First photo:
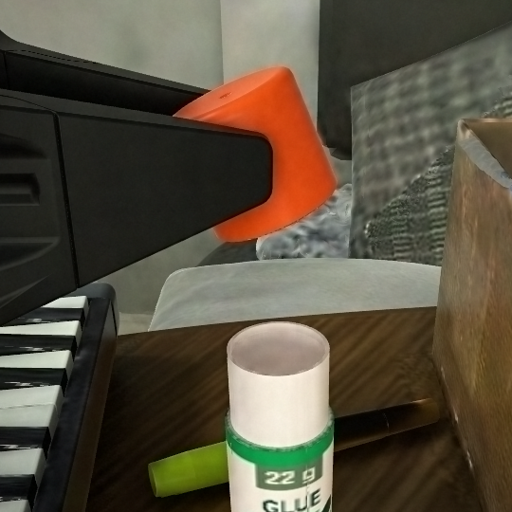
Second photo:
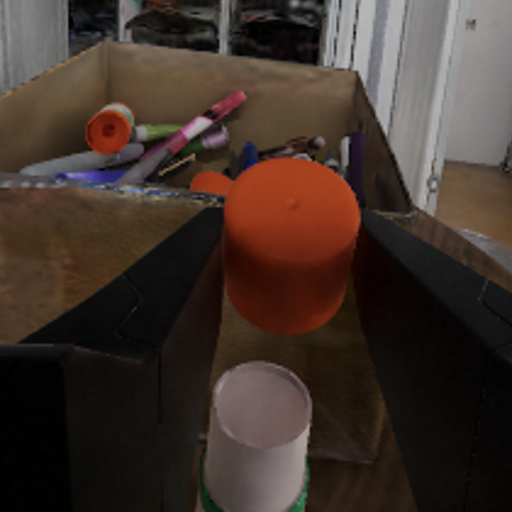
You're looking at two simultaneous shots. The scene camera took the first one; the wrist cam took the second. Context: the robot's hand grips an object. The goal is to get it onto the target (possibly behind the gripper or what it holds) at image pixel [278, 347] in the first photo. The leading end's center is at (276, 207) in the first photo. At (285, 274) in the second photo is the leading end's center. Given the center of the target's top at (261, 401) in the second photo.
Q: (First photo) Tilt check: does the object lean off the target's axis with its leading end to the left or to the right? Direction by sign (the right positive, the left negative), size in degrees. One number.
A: +22.3

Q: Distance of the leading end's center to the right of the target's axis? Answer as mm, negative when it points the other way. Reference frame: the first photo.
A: 0

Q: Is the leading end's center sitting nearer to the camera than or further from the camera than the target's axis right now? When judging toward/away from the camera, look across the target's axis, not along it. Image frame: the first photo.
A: Nearer

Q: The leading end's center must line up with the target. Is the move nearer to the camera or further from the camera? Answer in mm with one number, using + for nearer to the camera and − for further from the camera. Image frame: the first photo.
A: -2

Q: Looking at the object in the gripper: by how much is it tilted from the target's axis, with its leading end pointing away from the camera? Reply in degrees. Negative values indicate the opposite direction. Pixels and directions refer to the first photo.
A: -2.2

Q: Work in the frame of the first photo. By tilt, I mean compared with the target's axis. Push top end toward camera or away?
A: toward
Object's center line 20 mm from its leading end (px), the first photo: (232, 111)
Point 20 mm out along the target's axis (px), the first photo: (276, 265)
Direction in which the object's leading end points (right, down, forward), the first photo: [0.39, 0.80, 0.46]
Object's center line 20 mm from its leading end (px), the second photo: (291, 214)
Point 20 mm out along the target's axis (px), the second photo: (270, 327)
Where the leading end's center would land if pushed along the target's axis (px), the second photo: (270, 401)
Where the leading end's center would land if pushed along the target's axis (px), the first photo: (279, 351)
